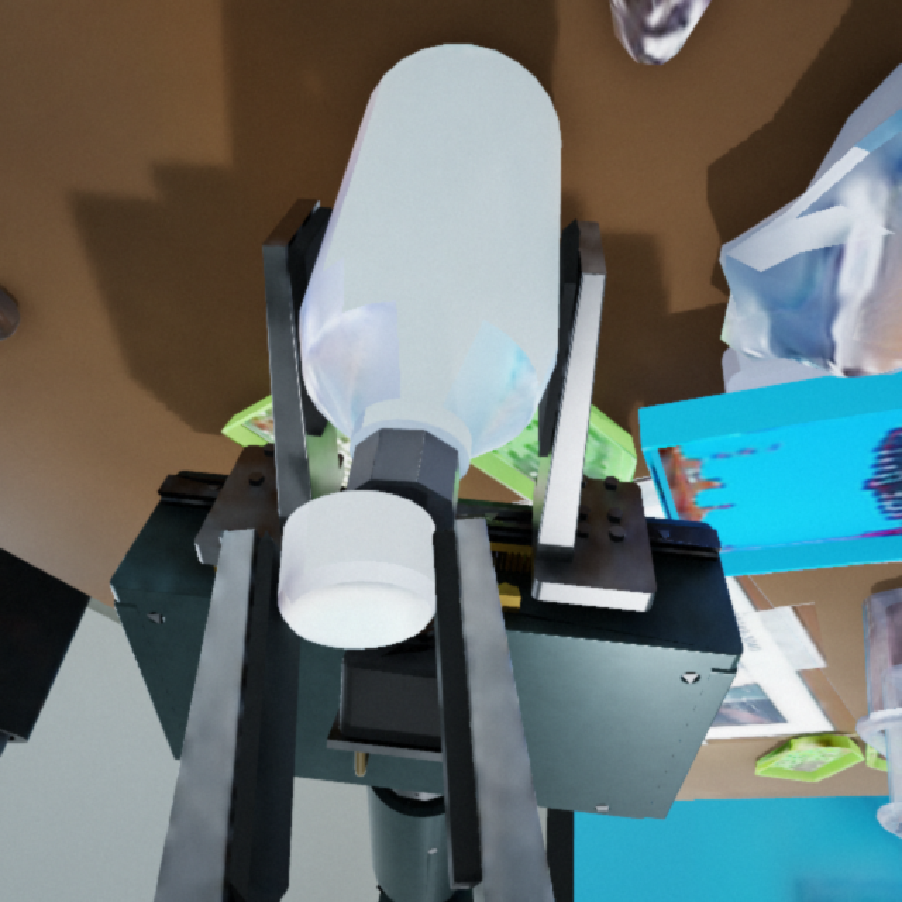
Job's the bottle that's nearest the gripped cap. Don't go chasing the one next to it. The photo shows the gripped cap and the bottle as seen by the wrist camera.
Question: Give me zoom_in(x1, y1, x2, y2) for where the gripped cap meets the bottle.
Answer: zoom_in(250, 430, 550, 730)
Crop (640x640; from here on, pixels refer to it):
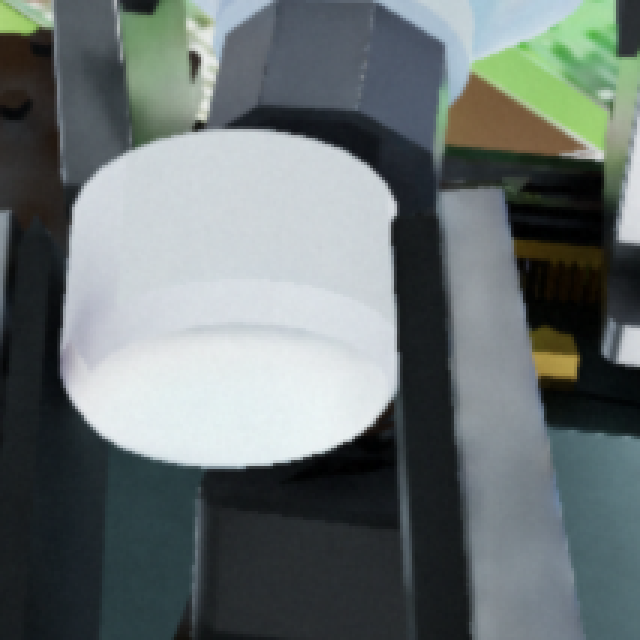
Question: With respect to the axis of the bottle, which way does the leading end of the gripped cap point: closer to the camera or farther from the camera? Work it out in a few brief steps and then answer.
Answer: If it were straight, the gripped cap would be seen about 61° from end-on
It's seen about 56° from end-on
Its back end leans 61 - 56 = 5° closer to the camera, so its leading end points farther from the camera
So: Farther
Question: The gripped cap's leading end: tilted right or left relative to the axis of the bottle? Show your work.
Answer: Leading end at (236, 226)
10 mm back along its center line: (236, 357)
If it were straight, that would be at (208, 361)
The difference has a component of 26.3 px right
At about 15.69 px/mm, that's 26.3 / 15.69 = 1.7 mm
Its back end leans asin(1.7 / 10) = 10° that way, so its leading end points left
So: Left
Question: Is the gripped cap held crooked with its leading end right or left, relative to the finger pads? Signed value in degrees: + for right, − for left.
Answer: 0
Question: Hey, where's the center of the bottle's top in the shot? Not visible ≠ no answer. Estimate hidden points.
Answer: (321, 172)
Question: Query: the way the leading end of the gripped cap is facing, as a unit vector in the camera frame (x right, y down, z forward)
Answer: [-0.08, -0.76, 0.64]
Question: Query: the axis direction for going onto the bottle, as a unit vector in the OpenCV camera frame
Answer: [0.10, -0.80, 0.59]
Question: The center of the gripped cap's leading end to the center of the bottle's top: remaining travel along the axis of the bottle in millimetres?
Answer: 5.1 mm
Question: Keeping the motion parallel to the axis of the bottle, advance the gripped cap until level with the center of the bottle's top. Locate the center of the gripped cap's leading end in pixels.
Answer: (250, 163)
